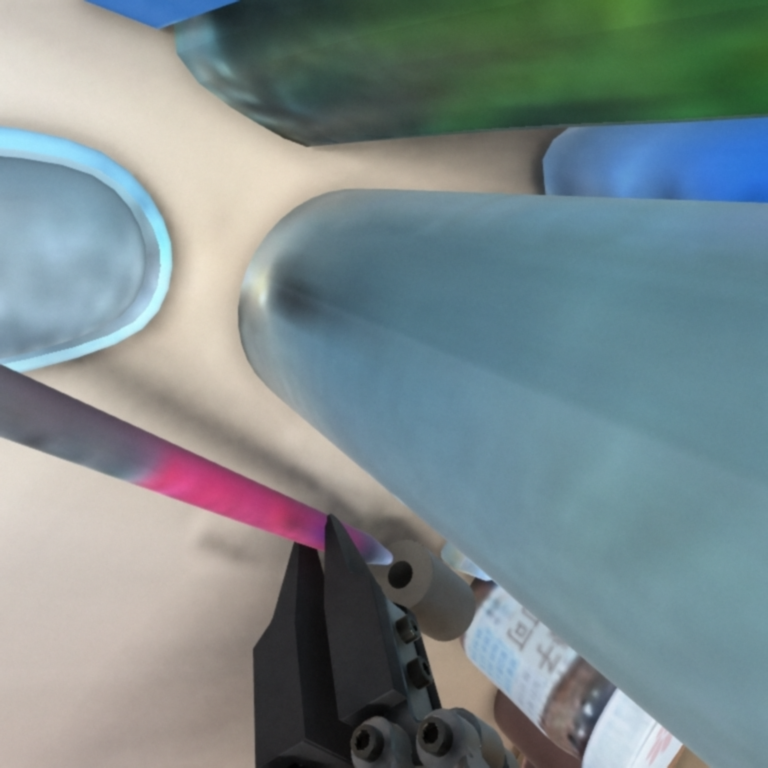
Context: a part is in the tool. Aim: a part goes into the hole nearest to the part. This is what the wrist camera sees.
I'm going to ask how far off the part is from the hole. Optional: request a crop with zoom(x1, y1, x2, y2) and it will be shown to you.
zoom(320, 500, 430, 610)
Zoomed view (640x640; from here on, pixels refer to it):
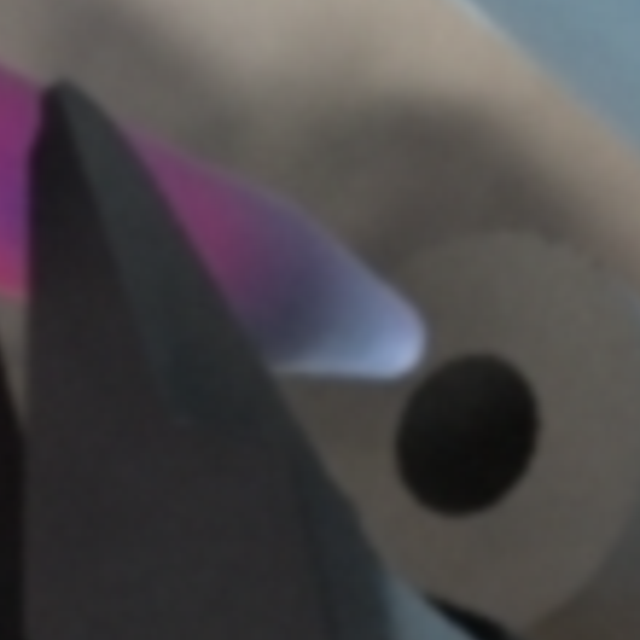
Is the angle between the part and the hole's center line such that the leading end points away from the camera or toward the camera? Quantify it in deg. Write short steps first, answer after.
Leading end at (392, 338)
30 mm back along its center line: (153, 241)
If it were straight, that would be at (123, 141)
The difference has a component of 73.5 px toward the camera
At about 14.25 px/mm, that's 73.5 / 14.25 = 5.2 mm
Its rear end leans asin(5.2 / 30) = 10° that way, so its leading end points away from the camera
Answer: 10° away
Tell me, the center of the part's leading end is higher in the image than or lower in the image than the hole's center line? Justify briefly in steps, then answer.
Leading end at (392, 338), hole at (466, 434)
Gap along the axis ≈ 11.7 mm
Pushed straight in, it lands at (482, 405)
Its miss has a component of 32.6 px up in the image
Scale that way ≈ 16.57 px/mm
Offset = 32.6 / 16.57 = 2.0 mm
Answer: Higher
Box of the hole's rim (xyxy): [395, 354, 539, 516]
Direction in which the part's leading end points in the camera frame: [0.42, 0.42, 0.80]
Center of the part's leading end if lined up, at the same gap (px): (375, 368)
